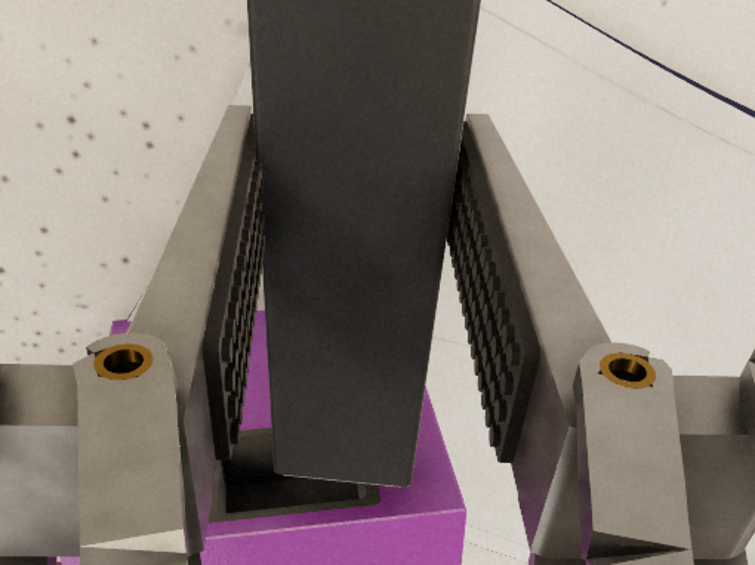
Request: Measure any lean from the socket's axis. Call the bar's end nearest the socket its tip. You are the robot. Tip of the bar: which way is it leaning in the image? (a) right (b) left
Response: b
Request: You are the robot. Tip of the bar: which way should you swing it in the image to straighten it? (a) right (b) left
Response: a
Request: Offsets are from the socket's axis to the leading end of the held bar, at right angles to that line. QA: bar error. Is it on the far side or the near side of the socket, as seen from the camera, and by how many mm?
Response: Near side, 6.2 mm
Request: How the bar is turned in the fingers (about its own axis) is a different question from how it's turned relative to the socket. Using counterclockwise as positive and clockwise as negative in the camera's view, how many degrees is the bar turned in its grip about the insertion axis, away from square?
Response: -7°
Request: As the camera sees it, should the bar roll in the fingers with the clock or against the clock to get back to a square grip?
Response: against the clock
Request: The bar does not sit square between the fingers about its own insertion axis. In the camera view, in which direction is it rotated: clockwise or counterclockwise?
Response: Clockwise
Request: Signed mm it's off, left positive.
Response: -16.3 mm
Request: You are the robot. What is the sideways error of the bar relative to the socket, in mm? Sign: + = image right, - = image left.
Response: +16.3 mm
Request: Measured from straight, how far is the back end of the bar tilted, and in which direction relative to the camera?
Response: 7°, toward the camera
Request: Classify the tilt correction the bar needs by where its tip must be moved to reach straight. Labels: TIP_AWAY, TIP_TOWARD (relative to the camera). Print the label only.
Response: TIP_TOWARD
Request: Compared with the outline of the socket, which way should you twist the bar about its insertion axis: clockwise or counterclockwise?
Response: Twist it counterclockwise.
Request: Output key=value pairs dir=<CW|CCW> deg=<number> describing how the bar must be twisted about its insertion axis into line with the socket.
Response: dir=CCW deg=13
